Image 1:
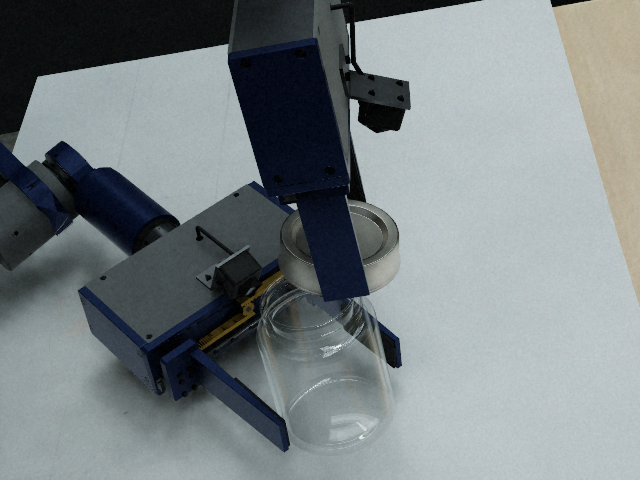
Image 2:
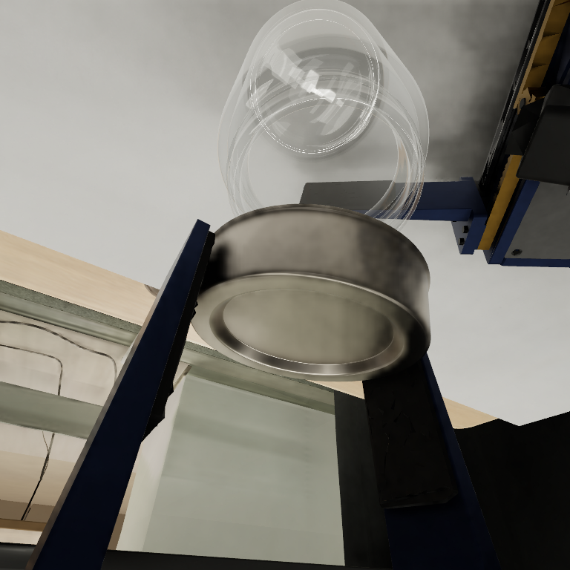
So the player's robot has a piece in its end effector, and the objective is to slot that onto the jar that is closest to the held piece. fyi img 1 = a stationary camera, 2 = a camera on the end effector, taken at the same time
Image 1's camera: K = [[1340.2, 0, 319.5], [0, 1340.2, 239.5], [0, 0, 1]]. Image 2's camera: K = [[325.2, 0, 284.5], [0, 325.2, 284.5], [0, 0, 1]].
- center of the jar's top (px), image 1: (308, 296)
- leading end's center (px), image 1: (339, 259)
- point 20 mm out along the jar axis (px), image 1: (301, 270)
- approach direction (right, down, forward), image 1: [0.19, 0.79, 0.59]
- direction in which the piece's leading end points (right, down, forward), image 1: [0.00, 0.79, 0.61]
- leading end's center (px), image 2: (310, 286)
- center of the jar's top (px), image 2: (323, 198)
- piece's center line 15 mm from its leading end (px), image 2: (306, 326)
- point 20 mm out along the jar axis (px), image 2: (326, 238)
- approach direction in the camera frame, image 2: [0.03, -0.73, 0.68]
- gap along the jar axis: 1.57 cm
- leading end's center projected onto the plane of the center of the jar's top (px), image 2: (310, 255)
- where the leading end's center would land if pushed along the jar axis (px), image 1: (343, 279)
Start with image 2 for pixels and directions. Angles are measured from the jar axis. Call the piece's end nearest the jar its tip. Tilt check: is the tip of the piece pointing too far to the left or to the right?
right
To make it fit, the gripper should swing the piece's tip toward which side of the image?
Left
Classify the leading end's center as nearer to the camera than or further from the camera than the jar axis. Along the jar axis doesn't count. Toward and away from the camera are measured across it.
further
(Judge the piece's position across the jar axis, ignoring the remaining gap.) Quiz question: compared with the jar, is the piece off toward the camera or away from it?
Away from it
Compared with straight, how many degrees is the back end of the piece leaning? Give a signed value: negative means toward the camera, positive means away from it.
+8°
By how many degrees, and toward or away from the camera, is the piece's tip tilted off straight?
8 degrees, toward the camera.
